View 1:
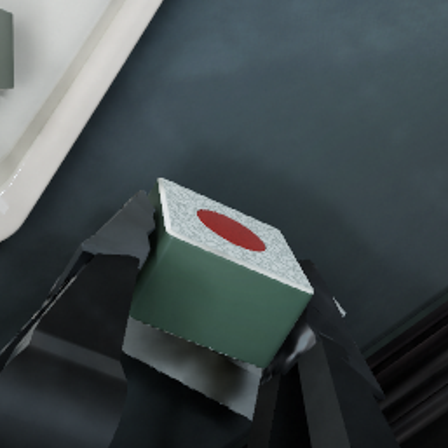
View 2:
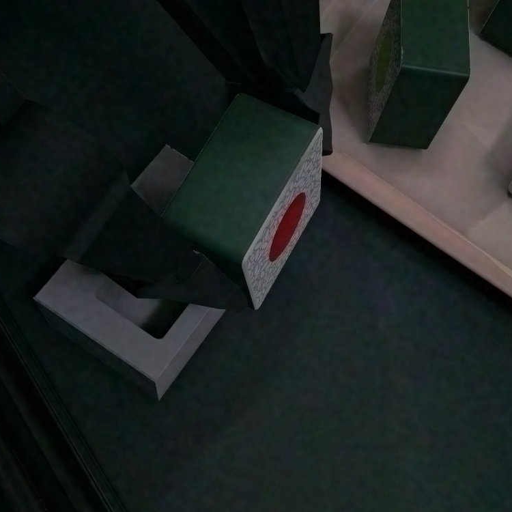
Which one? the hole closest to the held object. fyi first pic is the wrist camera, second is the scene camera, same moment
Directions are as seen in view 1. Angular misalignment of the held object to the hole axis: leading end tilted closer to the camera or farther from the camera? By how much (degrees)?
13° closer

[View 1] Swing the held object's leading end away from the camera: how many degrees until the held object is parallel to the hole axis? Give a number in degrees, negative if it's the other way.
13

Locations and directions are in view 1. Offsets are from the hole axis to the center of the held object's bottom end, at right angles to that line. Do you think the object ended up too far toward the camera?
Yes

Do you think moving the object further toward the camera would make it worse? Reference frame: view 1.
Yes

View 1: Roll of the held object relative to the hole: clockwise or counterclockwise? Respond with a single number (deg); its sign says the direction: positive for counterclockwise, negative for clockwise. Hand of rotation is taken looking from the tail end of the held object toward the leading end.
4

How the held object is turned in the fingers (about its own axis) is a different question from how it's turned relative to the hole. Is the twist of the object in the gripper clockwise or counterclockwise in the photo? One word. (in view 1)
counterclockwise
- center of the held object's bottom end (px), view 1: [202, 234]
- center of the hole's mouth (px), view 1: [228, 315]
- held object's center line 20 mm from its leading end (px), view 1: [213, 269]
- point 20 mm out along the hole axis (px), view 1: [235, 340]
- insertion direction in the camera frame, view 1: [-0.06, -0.18, 0.98]
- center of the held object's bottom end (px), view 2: [258, 240]
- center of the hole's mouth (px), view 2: [168, 265]
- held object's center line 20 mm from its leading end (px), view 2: [249, 209]
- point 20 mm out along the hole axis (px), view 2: [166, 233]
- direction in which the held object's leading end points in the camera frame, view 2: [0.12, 0.26, 0.96]
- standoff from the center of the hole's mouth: 5.7 mm
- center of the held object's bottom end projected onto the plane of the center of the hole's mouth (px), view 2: [256, 249]
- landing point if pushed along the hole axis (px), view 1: [201, 229]

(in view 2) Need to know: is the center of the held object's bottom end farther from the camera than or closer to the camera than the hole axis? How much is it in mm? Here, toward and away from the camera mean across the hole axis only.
7.7 mm farther

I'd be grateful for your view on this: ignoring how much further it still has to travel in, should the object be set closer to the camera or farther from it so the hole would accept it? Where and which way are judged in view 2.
closer
